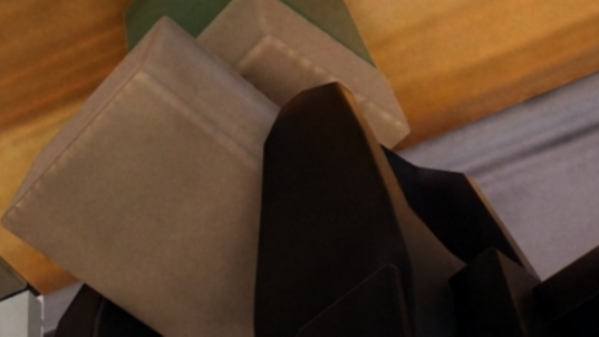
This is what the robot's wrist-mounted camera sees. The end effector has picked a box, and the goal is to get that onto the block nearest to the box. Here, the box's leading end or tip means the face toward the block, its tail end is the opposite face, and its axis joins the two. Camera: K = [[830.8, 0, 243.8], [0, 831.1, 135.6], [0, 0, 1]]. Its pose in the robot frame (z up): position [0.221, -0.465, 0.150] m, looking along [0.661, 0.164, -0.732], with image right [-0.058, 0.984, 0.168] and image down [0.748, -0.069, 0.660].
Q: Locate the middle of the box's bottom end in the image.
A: (273,222)
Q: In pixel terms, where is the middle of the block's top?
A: (275,153)
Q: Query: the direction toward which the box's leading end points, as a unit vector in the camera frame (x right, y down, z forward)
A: [0.10, -0.53, 0.84]
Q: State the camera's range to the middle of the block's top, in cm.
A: 12.0 cm
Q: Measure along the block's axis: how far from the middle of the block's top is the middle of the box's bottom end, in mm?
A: 11.8 mm
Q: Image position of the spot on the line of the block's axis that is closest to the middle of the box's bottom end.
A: (292,212)
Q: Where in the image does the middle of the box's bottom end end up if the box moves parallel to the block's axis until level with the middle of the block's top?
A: (257,162)
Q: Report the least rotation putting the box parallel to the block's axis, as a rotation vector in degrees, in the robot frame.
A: [-16, 9, 0]
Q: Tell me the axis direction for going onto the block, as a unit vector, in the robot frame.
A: [0.00, 0.00, -1.00]
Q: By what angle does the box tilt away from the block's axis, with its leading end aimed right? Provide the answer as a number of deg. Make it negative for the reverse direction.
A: +13
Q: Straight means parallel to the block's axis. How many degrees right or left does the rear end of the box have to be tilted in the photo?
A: 13° right.
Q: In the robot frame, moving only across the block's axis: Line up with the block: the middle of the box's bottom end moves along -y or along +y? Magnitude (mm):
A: +y, 2.5 mm
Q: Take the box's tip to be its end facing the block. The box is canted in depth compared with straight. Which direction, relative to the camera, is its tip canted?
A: Away from the camera
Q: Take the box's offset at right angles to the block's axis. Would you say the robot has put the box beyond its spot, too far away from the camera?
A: Yes
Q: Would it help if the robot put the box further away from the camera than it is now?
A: No
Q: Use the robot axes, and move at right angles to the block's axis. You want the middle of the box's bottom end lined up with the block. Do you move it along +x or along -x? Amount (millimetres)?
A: -x, 1.7 mm
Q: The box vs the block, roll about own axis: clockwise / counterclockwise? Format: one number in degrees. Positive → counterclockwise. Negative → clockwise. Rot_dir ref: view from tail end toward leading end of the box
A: +1
